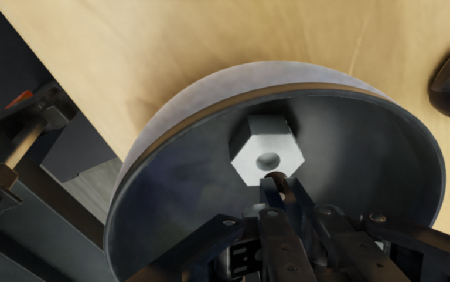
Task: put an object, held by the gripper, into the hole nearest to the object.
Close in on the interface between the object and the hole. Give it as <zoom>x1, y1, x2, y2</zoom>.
<zoom>230, 120, 330, 220</zoom>
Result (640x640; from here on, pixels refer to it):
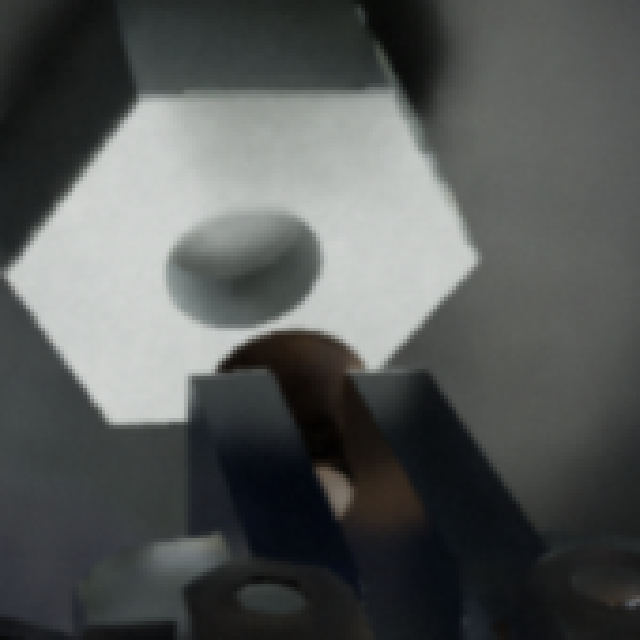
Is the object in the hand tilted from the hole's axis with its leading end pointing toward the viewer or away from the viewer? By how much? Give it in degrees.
Away, 6°
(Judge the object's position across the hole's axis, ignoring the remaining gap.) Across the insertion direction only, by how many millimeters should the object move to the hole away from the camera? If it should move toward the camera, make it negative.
+3.6 mm
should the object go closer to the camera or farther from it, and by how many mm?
farther from the camera, 3.6 mm
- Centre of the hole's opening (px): (243, 268)
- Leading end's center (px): (287, 395)
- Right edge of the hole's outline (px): (321, 247)
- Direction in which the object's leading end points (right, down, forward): [-0.02, -0.50, 0.87]
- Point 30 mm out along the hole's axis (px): (305, 482)
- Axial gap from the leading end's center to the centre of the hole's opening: 22.5 mm
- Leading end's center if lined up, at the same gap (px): (288, 424)
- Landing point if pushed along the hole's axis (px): (241, 240)
